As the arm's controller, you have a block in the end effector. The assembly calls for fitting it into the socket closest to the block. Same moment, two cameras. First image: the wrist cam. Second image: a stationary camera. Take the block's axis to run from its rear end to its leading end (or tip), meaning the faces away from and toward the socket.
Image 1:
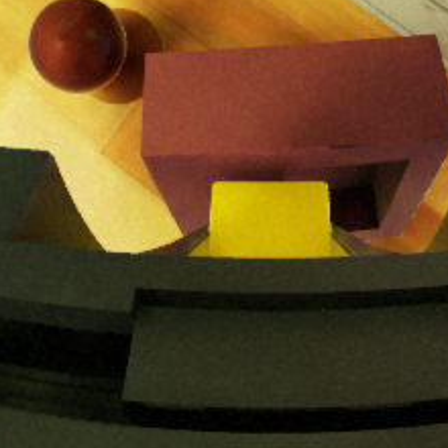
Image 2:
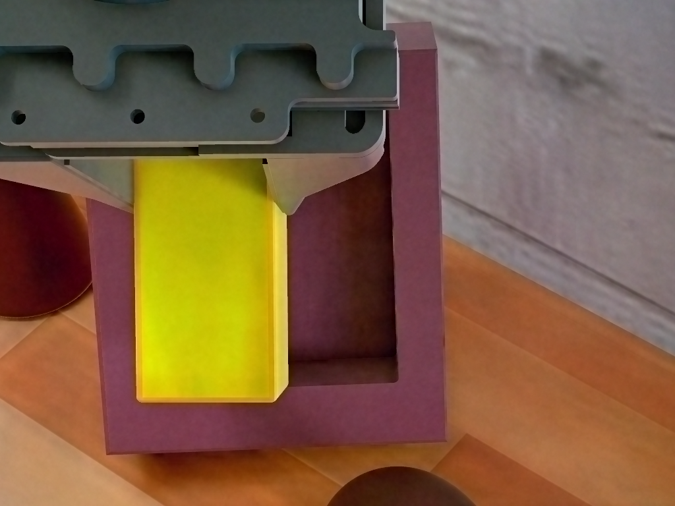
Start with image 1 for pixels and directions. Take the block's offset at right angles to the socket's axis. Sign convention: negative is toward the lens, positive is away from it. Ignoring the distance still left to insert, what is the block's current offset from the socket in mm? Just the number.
-5.6
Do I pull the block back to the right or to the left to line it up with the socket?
right
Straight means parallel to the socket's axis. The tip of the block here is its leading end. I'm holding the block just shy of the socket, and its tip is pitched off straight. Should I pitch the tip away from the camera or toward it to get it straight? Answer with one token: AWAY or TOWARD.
TOWARD
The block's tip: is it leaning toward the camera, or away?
away
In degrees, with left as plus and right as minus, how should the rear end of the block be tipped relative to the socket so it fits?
-3°
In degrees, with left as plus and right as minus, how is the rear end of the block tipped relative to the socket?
+3°
